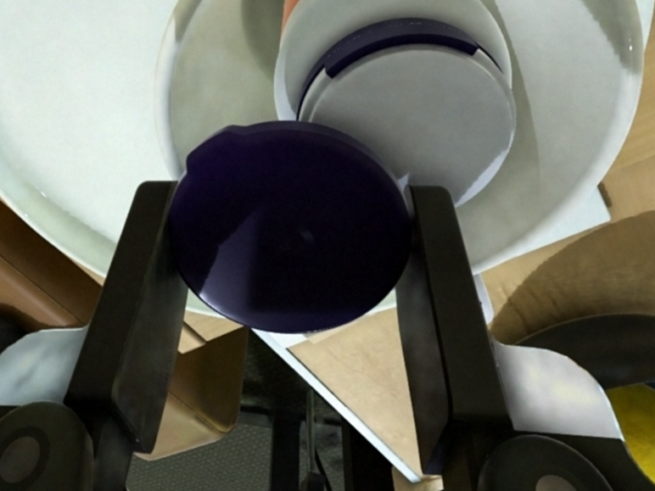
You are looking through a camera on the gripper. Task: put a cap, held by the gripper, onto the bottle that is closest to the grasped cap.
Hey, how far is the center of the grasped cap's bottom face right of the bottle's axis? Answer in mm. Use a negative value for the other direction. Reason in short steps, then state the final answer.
Leading end at (285,226), bottle at (406,145)
Gap along the axis ≈ 13.1 mm
Pushed straight on, it lands at (287,179)
Its miss has a component of 122.3 px left
Scale that way ≈ 5.6 px/mm
Offset = 122.3 / 5.6 = 21.8 mm
Answer: -21.8
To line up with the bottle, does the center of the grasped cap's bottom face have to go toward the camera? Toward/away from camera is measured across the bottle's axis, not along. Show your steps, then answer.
Leading end at (285,226), bottle at (406,145)
Gap along the axis ≈ 13.1 mm
Pushed straight on, it lands at (287,179)
Its miss has a component of 19.3 px away from the camera
Scale that way ≈ 4.61 px/mm
Offset = 19.3 / 4.61 = 4.2 mm
Answer: yes
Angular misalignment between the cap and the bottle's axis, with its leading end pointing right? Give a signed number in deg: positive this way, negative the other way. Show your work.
Leading end at (285,226)
10 mm back along its center line: (282,264)
If it were straight, that would be at (283,271)
The difference has a component of 0.8 px right
At about 6.78 px/mm, that's 0.8 / 6.78 = 0.1 mm
Its rear end leans asin(0.1 / 10) = 1° that way, so its leading end points left
Answer: -1
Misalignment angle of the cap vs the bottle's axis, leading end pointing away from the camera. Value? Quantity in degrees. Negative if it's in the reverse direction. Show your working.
If it were straight, the cap would be seen about 41° from end-on
It's seen about 34° from end-on
Its rear end leans 41 - 34 = 7° toward the camera, so its leading end points away from the camera
Answer: +7
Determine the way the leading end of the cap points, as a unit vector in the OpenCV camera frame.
[0.08, -0.43, 0.90]
